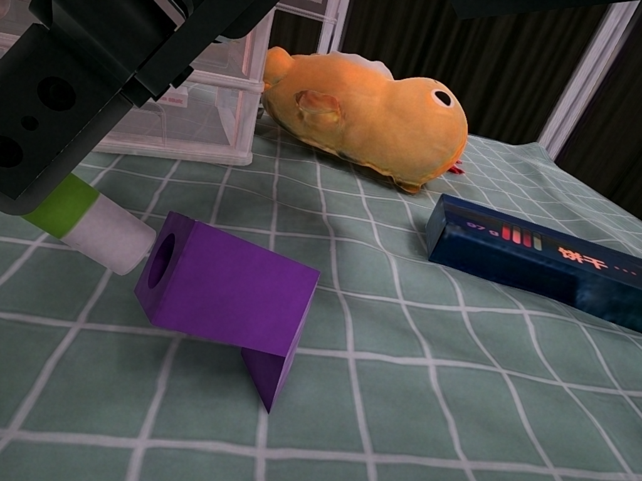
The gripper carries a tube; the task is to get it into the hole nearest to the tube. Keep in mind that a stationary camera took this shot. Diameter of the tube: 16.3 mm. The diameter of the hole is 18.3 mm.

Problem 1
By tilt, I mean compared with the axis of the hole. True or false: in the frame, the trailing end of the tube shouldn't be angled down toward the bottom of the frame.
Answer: False

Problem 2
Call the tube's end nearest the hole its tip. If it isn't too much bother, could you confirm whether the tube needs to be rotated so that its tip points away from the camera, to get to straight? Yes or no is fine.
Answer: No

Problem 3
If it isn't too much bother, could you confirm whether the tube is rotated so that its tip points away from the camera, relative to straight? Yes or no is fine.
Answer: Yes
